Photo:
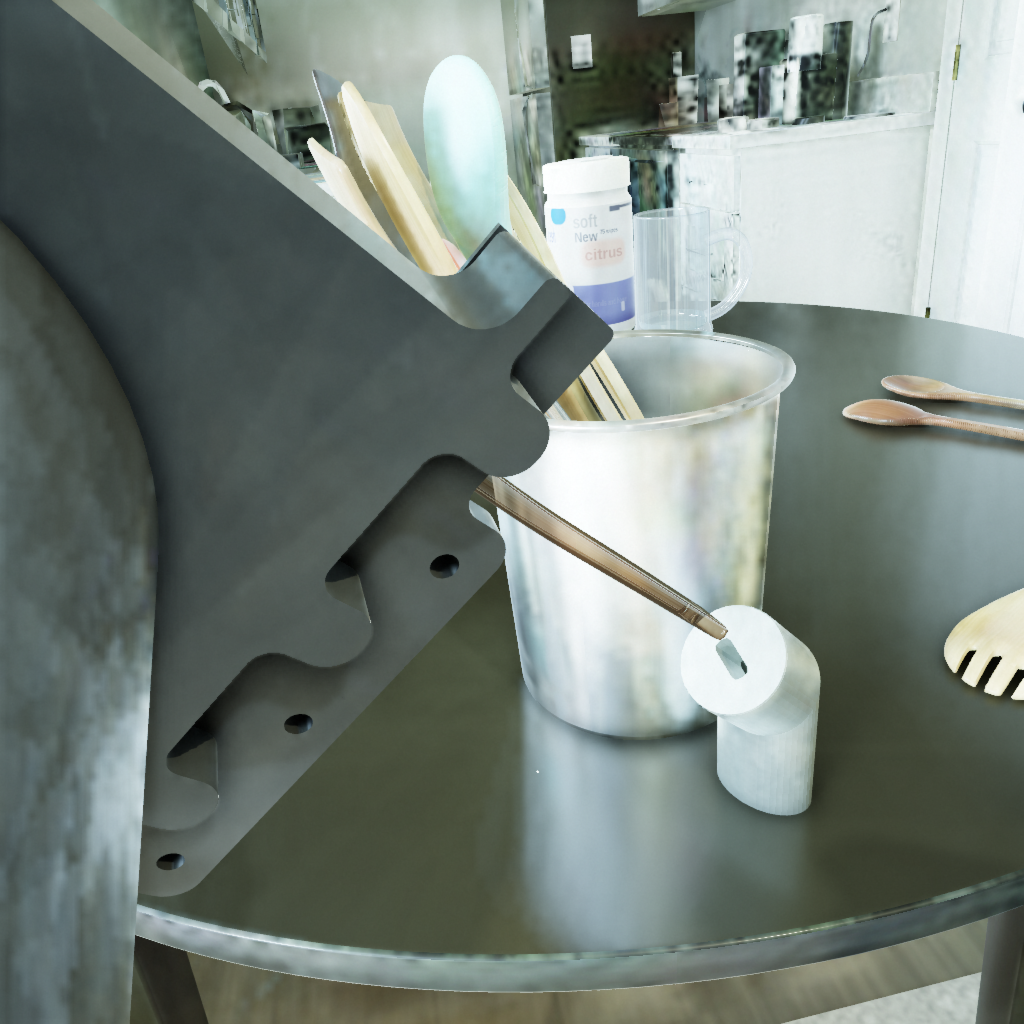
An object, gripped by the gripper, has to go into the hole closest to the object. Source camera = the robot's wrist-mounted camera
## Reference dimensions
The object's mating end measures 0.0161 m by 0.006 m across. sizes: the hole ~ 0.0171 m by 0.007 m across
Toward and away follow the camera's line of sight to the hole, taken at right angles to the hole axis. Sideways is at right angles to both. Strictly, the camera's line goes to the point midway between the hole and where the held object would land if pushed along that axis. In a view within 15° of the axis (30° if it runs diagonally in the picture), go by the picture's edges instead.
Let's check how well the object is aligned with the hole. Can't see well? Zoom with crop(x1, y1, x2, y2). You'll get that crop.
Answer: crop(620, 550, 770, 700)
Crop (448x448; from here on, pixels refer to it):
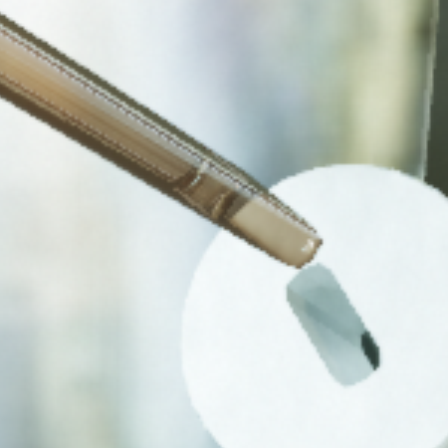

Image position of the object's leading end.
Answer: (271, 222)

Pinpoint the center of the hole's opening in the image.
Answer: (332, 324)

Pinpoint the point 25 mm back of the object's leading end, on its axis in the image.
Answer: (193, 173)

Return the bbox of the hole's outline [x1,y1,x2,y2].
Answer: [285, 264, 380, 385]

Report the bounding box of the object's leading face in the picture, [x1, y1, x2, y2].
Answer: [218, 174, 326, 272]

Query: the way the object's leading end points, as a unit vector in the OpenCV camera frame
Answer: [0.55, 0.33, 0.77]

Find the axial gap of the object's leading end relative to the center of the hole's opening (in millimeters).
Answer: 10.0

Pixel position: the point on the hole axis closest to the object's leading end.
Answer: (296, 300)

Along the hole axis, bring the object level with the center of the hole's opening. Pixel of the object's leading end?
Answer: (306, 246)

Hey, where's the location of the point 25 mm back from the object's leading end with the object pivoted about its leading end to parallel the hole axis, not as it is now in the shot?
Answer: (176, 155)

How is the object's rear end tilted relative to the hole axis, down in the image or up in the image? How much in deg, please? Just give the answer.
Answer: 1° down

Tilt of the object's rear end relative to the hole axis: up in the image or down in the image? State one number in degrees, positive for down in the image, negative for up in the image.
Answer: 1

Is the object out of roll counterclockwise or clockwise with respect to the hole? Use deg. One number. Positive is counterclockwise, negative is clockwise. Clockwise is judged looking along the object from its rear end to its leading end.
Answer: 17

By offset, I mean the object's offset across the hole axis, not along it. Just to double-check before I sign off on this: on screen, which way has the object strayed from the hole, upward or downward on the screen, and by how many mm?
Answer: Upward, 6.2 mm

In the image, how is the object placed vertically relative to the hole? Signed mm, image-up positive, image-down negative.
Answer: +6.2 mm

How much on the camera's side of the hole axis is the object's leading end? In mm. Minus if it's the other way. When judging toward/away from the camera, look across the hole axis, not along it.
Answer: -9.0

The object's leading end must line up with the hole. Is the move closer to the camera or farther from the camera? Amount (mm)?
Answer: 9.0 mm closer

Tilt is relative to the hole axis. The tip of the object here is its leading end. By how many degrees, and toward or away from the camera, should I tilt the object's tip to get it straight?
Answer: 7 degrees, toward the camera.

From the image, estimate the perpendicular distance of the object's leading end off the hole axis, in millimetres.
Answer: 11.0

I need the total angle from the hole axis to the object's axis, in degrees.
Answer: 7
